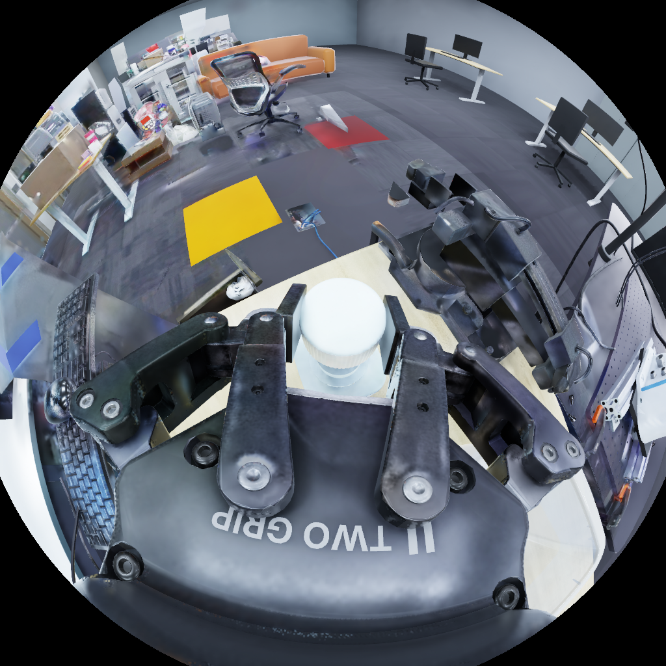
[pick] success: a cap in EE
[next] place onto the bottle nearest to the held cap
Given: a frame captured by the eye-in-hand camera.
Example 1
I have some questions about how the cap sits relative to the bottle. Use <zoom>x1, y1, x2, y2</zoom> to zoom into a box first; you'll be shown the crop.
<zoom>260, 270, 410, 420</zoom>
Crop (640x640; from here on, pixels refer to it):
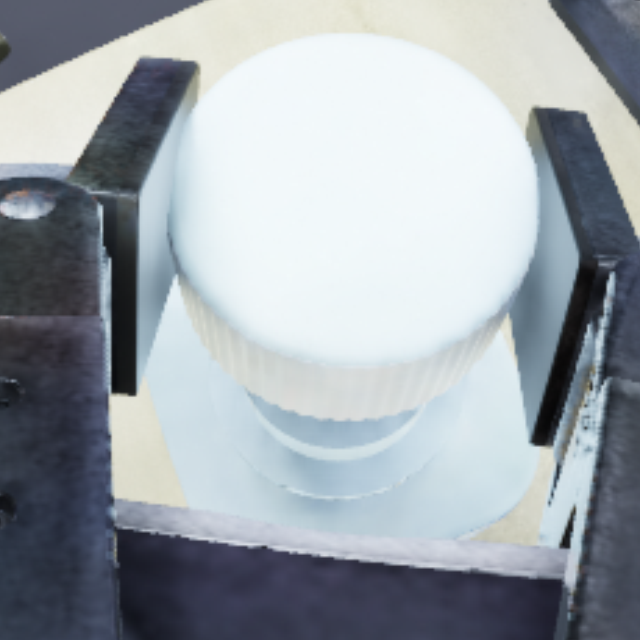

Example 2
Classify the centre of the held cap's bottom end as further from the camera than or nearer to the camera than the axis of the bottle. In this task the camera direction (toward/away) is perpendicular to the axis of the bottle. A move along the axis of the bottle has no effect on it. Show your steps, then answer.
Lower end at [345, 260], bottle at [338, 348]
Gap along the axis ≈ 20.3 mm
Pushed straight on, it lands at [343, 308]
Its miss has a component of 40.1 px further from the camera
Scale that way ≈ 6.92 px/mm
Offset = 40.1 / 6.92 = 5.8 mm
Answer: Further

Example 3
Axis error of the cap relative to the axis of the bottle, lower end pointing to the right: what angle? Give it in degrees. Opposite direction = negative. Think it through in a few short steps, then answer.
Lower end at [345, 260]
20 mm back along its center line: [354, 185]
If it were straight, that would be at [348, 196]
The difference has a component of 5.5 px to the right
At about 9.63 px/mm, that's 5.5 / 9.63 = 0.6 mm
Its back end leans asin(0.6 / 20) = 2° that way, so its lower end points to the left
Answer: -2

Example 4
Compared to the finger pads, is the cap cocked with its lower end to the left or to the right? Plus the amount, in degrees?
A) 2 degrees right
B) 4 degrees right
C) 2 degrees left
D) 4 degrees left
A

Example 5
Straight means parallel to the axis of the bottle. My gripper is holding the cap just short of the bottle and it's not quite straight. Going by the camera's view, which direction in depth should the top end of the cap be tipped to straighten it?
Toward the camera

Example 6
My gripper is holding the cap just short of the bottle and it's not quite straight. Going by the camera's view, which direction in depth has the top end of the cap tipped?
Away from the camera
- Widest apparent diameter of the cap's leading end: 333 px
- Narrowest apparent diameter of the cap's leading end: 304 px
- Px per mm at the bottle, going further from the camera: 7.0
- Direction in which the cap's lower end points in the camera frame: [-0.02, 0.38, 0.92]
